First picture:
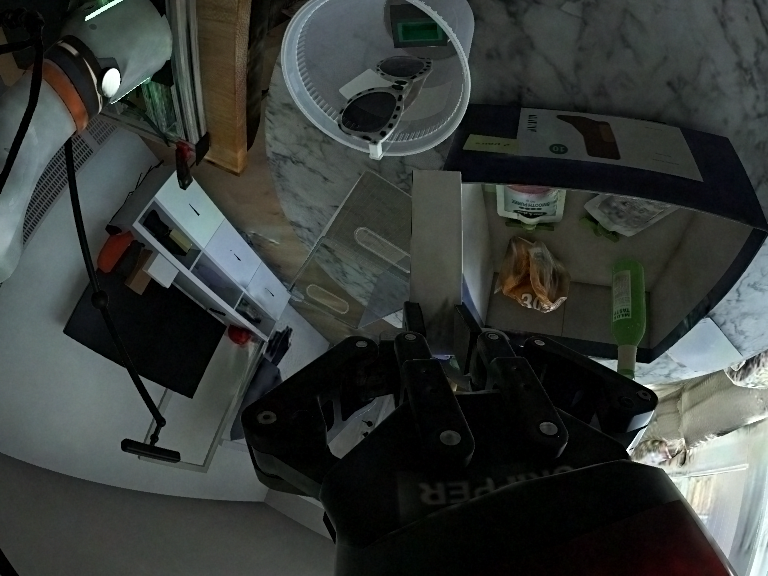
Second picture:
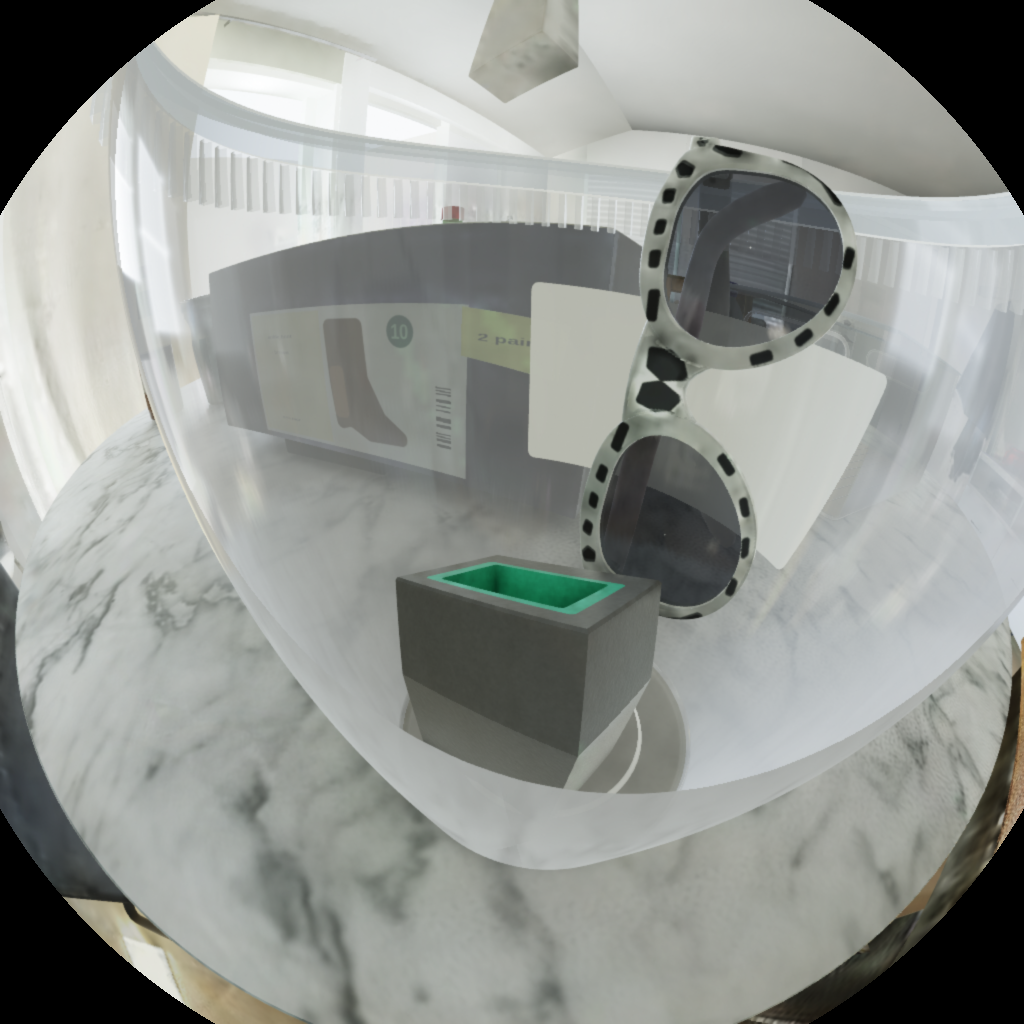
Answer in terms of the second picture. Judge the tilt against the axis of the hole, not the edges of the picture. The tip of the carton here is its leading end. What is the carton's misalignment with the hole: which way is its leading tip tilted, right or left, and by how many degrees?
Left, 5 degrees
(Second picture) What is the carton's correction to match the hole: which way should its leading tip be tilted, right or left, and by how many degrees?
Right, 5 degrees
